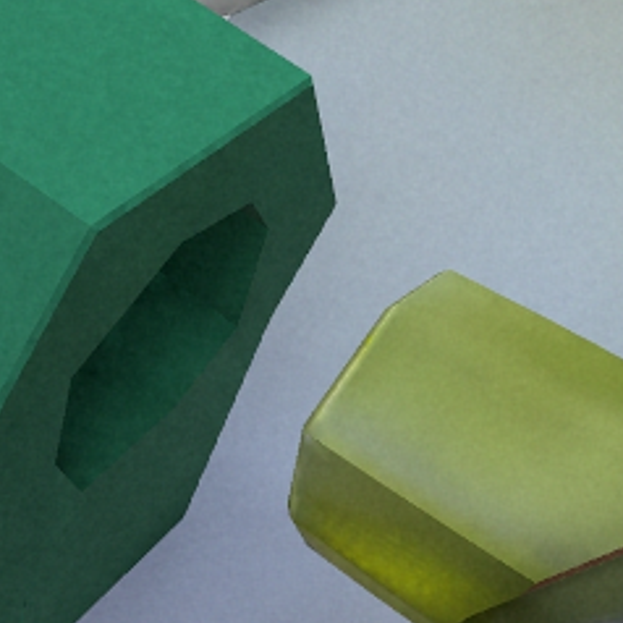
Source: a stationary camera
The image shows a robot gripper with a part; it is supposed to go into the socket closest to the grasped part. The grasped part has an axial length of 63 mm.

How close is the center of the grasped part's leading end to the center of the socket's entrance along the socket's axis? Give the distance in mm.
21 mm
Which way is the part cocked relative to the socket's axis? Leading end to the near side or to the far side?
far side
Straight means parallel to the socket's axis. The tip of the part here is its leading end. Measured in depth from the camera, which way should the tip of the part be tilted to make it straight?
Toward the camera
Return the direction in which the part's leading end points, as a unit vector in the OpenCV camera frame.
[-0.83, -0.47, 0.31]
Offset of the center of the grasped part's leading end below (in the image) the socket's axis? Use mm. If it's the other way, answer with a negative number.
-8
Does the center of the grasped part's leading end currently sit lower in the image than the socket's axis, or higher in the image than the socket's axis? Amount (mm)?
higher, 8 mm
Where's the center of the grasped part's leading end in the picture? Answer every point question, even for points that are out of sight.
(371, 397)
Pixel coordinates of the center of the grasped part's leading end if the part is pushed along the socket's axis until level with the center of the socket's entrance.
(208, 282)
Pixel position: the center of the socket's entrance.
(166, 342)
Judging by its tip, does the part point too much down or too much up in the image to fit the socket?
down
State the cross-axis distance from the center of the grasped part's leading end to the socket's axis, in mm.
8 mm
